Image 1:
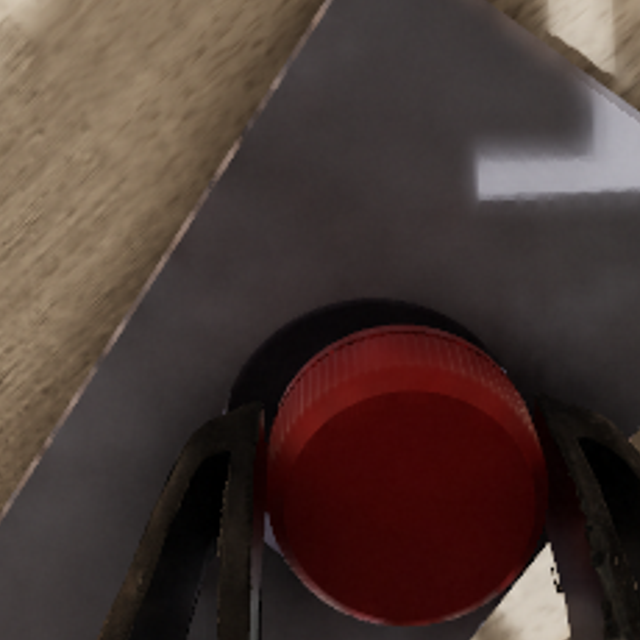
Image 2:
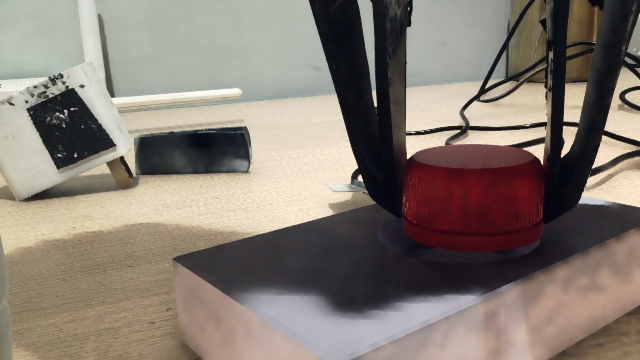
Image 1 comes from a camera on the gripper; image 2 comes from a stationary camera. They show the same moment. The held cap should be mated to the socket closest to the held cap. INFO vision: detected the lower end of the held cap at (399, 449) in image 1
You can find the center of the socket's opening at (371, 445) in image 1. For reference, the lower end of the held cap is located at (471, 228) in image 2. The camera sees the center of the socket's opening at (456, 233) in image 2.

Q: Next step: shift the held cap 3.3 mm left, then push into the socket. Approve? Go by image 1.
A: Yes. It's already straight, so go ahead.
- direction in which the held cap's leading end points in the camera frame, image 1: [0.00, -0.29, 0.96]
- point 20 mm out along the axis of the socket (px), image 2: (457, 148)
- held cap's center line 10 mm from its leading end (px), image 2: (471, 185)
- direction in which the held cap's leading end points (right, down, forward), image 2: [0.05, 0.97, 0.24]
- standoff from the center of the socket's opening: 1.5 mm
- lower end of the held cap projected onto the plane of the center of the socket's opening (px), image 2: (471, 234)
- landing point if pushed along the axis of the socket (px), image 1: (399, 444)
